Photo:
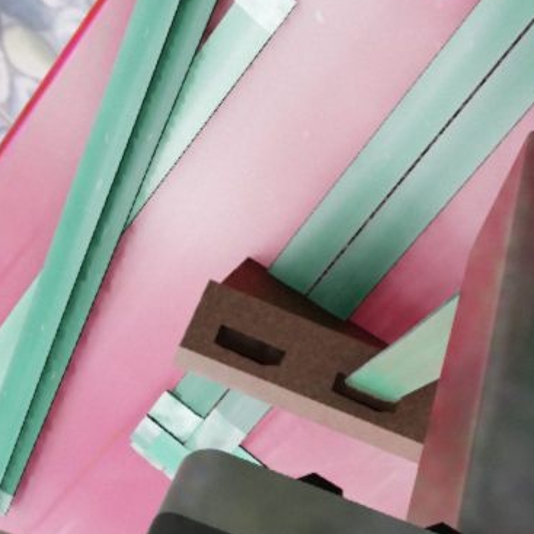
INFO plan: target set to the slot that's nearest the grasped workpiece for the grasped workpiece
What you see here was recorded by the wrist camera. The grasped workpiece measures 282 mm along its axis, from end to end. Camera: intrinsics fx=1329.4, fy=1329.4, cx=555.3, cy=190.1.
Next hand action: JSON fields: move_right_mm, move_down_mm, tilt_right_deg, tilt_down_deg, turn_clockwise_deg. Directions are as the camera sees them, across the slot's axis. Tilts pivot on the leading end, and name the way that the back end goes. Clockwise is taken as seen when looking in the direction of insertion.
{"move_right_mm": 0.2, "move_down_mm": 0.1, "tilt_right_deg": 4, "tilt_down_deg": -4, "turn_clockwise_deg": 0}
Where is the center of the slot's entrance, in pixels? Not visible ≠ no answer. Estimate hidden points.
(365, 395)
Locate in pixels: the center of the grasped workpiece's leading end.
(369, 391)
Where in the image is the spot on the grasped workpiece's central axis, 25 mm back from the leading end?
(380, 384)
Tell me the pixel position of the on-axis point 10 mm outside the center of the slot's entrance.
(372, 390)
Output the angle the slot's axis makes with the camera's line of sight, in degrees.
13°
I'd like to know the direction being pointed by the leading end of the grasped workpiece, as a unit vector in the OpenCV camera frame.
[-0.26, 0.22, 0.94]
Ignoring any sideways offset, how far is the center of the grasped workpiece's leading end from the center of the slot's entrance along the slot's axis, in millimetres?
Can't tell exactly when looking along the axis: probably 0 to 13 mm. A side view would settle it.
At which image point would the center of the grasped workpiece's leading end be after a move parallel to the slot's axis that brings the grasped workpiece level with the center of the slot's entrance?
(365, 394)
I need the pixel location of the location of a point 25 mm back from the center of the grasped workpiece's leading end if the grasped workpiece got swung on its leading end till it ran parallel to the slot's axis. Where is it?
(386, 379)
